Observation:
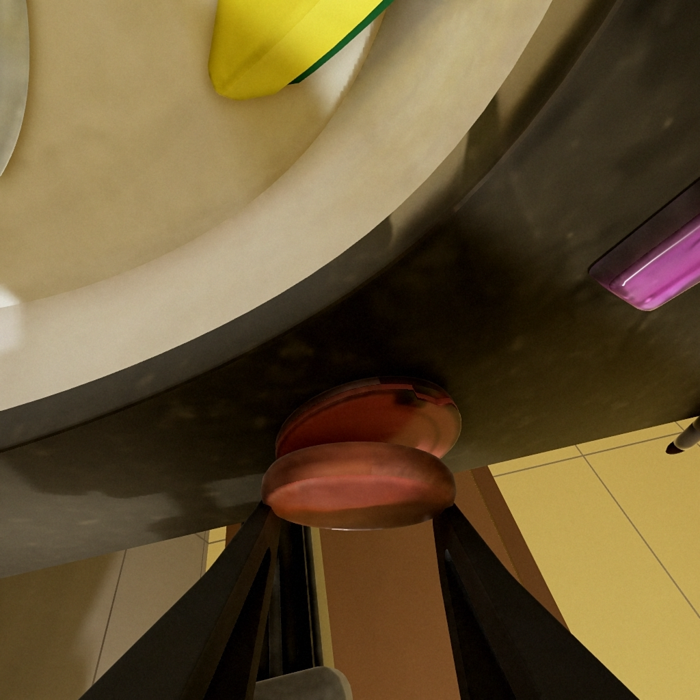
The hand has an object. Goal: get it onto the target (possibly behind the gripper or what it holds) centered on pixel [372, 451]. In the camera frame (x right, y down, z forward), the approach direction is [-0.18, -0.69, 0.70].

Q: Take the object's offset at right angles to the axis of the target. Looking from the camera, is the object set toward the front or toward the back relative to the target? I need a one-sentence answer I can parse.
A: It is set toward the front.
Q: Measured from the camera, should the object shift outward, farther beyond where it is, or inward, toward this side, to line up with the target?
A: Outward
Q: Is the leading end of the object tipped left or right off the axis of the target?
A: Right
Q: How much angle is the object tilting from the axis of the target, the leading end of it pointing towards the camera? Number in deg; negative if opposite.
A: 4
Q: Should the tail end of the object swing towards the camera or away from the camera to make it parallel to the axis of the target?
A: Towards
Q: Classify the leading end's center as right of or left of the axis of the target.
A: Left
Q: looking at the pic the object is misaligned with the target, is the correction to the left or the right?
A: to the right
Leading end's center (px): (357, 473)
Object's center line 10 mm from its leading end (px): (357, 507)
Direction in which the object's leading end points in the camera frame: [0.01, -0.77, 0.64]
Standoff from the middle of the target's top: 0.87 cm
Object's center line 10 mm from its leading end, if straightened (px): (363, 505)
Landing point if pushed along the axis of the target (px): (352, 449)
